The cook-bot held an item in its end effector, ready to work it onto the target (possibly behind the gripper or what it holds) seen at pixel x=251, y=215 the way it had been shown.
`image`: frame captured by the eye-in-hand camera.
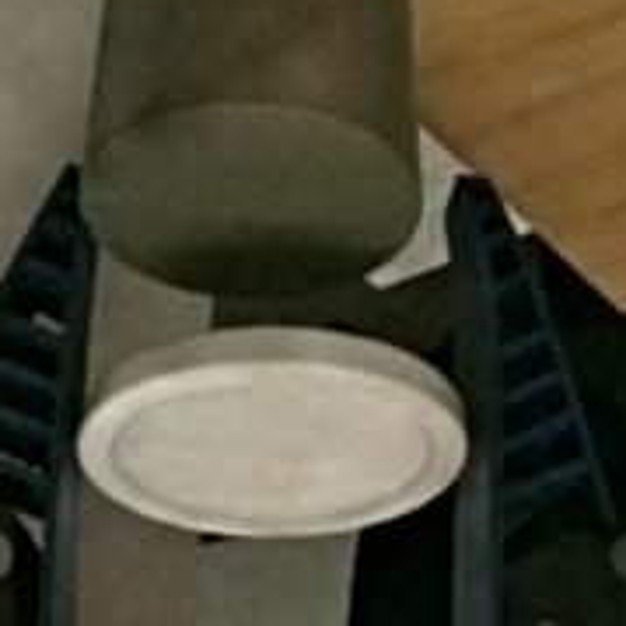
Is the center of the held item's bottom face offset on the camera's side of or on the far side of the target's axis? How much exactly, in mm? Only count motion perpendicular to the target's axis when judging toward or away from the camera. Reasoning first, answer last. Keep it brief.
Leading end at [273, 424], target at [251, 215]
Gap along the axis ≈ 20.8 mm
Pushed straight on, it lands at [274, 264]
Its miss has a component of 48.3 px away from the camera
Scale that way ≈ 4.7 px/mm
Offset = 48.3 / 4.7 = 10.3 mm
Answer: far side, 10.3 mm

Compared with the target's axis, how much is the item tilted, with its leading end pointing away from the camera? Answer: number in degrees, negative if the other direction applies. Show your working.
Leading end at [273, 424]
10 mm back along its center line: [272, 507]
If it were straight, that would be at [272, 510]
The difference has a component of 2.1 px towards the camera
At about 3.11 px/mm, that's 2.1 / 3.11 = 0.7 mm
Its rear end leans asin(0.7 / 10) = 4° that way, so its leading end points away from the camera
Answer: 4
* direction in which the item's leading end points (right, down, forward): [-0.03, -0.83, 0.56]
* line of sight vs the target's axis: 56 deg
